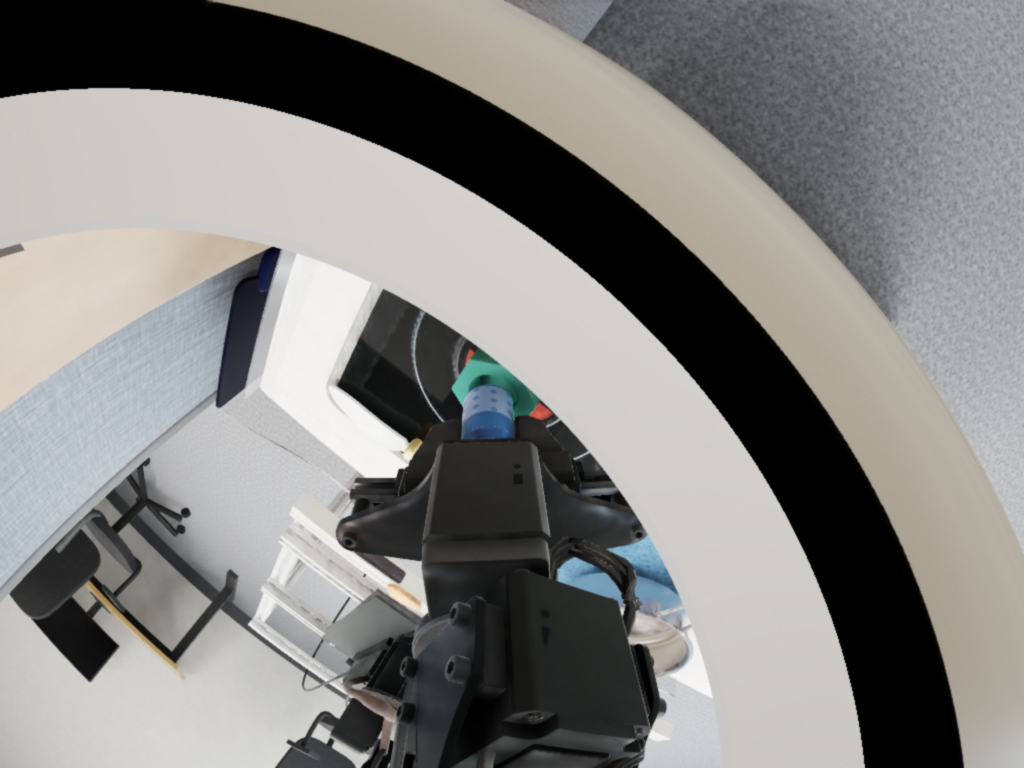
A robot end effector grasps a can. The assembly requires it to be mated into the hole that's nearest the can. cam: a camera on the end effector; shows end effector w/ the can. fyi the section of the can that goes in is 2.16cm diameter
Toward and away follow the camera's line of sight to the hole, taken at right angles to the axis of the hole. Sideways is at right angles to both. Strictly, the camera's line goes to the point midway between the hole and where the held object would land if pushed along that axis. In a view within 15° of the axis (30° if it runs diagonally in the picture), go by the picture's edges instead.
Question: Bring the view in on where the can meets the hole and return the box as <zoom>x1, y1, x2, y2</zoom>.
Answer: <zoom>400, 350, 520, 470</zoom>
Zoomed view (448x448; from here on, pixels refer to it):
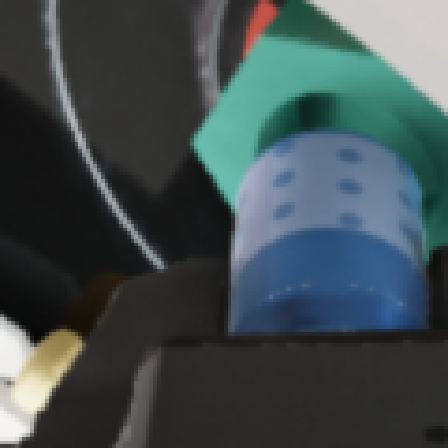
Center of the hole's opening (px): (345, 177)
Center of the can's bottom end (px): (329, 200)
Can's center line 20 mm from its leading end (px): (329, 309)
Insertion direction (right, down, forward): [0.33, -0.52, 0.79]
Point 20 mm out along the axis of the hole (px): (280, 274)
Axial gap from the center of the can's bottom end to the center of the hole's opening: 5 mm
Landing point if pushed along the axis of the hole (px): (343, 178)
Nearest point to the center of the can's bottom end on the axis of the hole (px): (331, 198)

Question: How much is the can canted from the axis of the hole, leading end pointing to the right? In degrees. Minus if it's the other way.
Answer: -19

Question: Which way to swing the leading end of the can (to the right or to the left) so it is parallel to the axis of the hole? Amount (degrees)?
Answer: Right, 19 degrees

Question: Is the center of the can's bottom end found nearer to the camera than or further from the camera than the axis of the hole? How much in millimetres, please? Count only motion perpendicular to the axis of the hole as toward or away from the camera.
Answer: 0 mm
